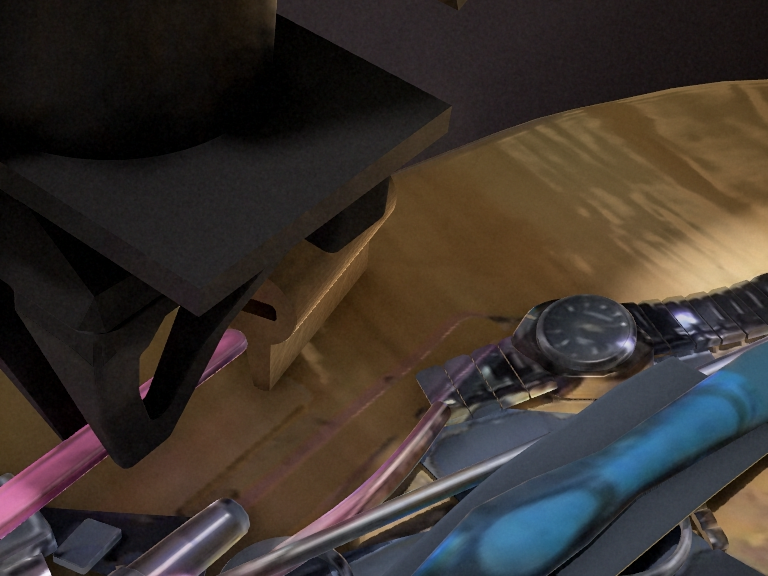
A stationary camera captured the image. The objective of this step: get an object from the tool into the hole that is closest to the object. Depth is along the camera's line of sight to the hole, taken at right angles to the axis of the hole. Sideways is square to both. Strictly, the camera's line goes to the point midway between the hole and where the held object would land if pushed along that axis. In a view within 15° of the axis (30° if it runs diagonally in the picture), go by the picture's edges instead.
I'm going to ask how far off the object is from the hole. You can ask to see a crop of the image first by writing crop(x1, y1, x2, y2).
crop(210, 260, 310, 360)
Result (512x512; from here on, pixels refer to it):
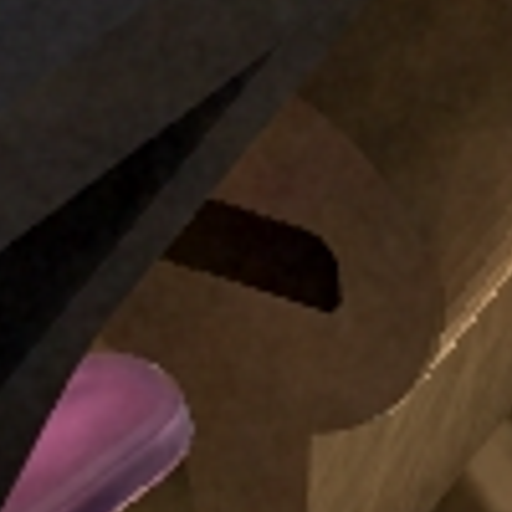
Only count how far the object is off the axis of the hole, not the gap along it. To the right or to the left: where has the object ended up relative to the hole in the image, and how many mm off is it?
To the right, 1.6 mm
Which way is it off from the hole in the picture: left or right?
Right
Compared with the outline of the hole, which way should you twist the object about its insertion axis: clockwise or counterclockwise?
Twist it clockwise.
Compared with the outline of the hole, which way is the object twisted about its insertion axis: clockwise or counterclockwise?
It's twisted counterclockwise.
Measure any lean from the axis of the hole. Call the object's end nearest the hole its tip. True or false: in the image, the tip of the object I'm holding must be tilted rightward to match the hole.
False
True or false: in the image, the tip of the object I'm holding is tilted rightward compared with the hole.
True
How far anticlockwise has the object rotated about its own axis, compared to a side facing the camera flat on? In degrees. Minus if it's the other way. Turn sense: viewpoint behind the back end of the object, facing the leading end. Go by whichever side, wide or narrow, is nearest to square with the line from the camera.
-35
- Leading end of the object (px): (149, 375)
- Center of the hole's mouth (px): (221, 240)
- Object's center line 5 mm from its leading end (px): (76, 428)
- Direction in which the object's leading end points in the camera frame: [0.60, -0.46, 0.65]
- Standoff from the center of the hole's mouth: 9.8 mm
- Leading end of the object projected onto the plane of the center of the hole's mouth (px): (254, 252)
